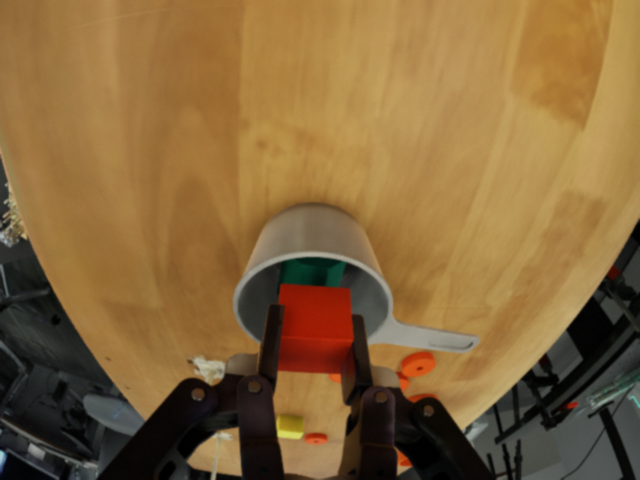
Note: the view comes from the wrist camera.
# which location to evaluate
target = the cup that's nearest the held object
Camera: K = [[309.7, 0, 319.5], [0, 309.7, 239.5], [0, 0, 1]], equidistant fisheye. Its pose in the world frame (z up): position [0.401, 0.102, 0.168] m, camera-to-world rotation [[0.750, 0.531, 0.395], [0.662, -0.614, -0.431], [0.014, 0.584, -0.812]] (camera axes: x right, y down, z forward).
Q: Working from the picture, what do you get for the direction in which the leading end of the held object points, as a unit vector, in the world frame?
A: [0.01, 0.00, -1.00]
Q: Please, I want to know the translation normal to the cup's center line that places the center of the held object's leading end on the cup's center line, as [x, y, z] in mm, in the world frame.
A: [6.6, -7.7, 0.0]
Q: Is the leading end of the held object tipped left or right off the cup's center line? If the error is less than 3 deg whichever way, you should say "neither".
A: neither
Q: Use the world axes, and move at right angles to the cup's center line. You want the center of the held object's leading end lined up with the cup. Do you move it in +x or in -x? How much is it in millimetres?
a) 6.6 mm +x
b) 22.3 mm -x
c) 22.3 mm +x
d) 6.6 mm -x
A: a
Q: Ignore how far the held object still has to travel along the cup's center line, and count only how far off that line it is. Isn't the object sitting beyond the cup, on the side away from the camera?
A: No
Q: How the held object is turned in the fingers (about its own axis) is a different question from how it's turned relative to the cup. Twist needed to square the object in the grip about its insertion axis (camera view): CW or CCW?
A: CW
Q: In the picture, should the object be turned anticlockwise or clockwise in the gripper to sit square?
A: clockwise
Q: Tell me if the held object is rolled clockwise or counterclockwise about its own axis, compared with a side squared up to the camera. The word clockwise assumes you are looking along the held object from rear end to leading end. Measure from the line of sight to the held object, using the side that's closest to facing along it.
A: Clockwise
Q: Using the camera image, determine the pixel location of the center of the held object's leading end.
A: [313, 304]
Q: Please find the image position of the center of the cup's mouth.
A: [313, 315]
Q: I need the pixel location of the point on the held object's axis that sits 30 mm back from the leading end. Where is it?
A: [312, 353]
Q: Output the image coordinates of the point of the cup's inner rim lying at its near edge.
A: [313, 257]
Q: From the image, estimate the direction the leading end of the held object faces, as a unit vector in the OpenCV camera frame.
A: [-0.01, -0.57, 0.82]
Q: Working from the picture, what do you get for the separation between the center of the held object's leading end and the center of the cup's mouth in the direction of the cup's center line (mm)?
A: 1.1 mm
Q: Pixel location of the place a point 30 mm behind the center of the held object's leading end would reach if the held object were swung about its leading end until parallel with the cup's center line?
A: [312, 353]
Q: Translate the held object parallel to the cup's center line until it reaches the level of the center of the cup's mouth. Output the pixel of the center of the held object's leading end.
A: [313, 303]
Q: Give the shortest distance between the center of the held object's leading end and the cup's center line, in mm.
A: 10.1 mm
